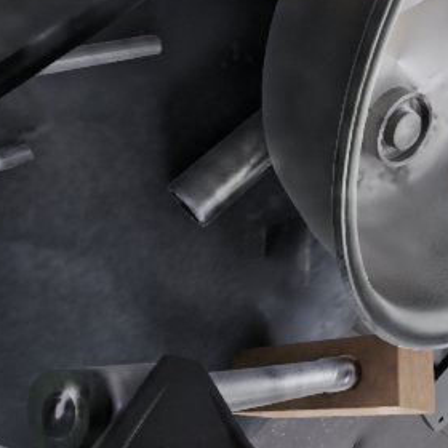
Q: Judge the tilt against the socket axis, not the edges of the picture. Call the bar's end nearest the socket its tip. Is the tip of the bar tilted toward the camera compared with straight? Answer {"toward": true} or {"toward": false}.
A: {"toward": false}
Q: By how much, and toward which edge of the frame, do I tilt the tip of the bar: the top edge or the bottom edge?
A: 9° toward the bottom edge
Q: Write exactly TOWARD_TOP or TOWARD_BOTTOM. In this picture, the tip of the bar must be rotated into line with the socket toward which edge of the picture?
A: TOWARD_BOTTOM
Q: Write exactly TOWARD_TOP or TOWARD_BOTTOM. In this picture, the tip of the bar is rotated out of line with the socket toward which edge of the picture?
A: TOWARD_TOP
